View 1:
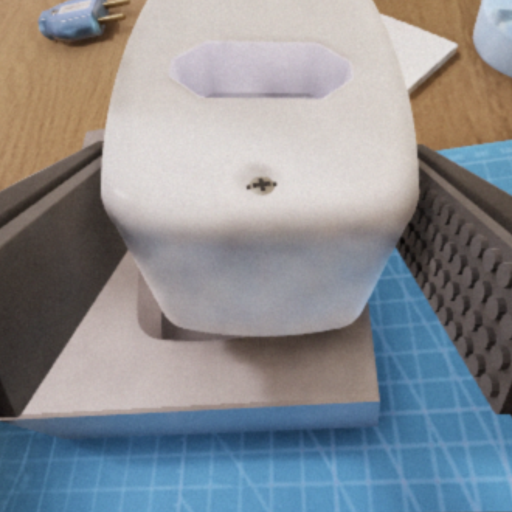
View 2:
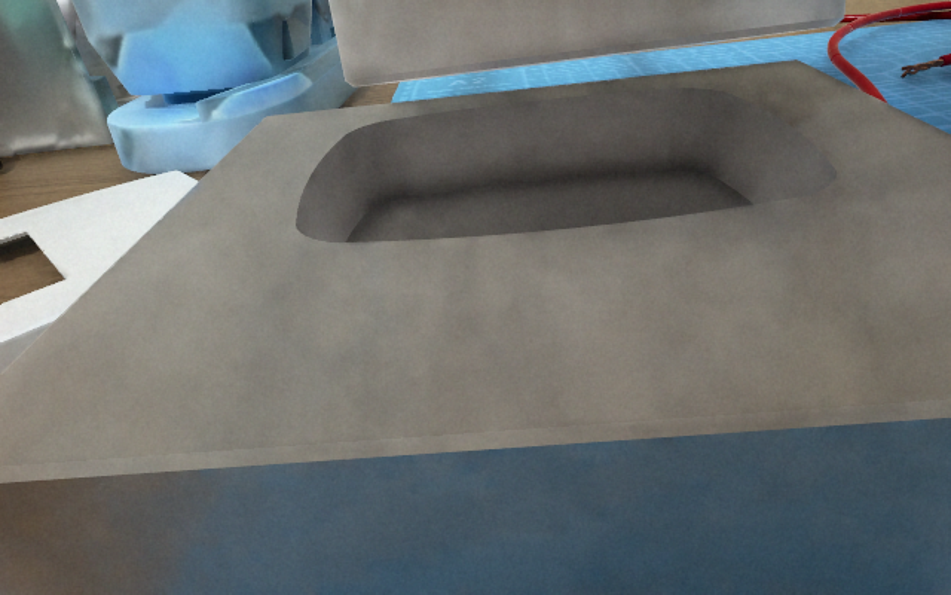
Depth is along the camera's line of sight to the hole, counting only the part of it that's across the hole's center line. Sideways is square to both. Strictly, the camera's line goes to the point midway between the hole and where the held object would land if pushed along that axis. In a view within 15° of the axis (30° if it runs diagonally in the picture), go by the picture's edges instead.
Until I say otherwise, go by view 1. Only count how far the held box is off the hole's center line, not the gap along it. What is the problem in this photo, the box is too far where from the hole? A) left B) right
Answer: B
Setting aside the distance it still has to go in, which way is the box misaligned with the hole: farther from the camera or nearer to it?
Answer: Nearer
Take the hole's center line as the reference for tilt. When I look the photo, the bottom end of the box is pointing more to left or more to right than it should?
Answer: left
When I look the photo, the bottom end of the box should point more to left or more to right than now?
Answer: right
